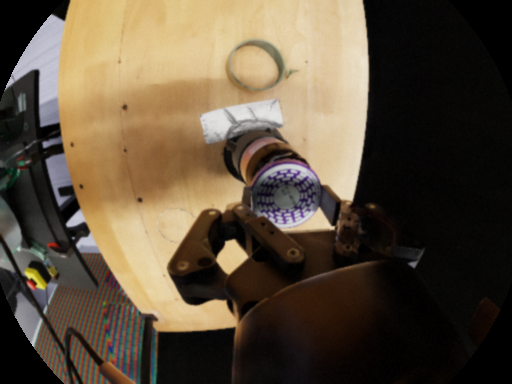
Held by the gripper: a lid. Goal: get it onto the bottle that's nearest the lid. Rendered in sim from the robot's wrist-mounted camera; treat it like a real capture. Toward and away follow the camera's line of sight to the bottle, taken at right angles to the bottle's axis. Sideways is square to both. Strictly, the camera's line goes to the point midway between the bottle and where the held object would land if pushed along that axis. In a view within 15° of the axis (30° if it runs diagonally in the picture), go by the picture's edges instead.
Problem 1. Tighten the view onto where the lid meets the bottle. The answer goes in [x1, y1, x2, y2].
[230, 110, 350, 230]
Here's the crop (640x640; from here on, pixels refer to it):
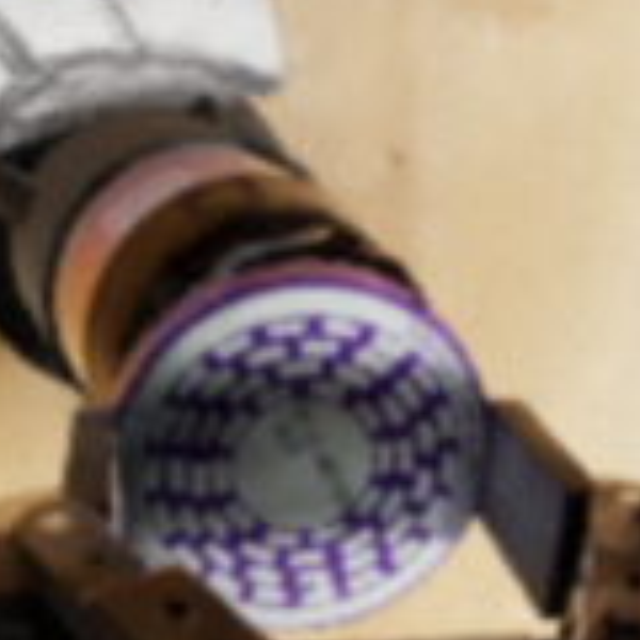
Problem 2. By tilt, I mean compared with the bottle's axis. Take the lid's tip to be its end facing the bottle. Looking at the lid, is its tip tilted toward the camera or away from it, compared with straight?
away
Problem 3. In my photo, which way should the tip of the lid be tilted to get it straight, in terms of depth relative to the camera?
Toward the camera
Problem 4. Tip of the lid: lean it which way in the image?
Left
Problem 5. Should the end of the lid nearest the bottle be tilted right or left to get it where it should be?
left
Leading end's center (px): (296,448)
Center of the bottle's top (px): (308,397)
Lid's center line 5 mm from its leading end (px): (301,461)
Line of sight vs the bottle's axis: 32 deg
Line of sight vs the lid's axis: 27 deg
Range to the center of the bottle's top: 18.6 cm
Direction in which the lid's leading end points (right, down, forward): [-0.02, -0.41, 0.91]
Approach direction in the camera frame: [-0.23, -0.41, 0.88]
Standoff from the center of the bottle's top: 13.2 mm
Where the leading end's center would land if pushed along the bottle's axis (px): (270,418)
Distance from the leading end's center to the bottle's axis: 8.2 mm
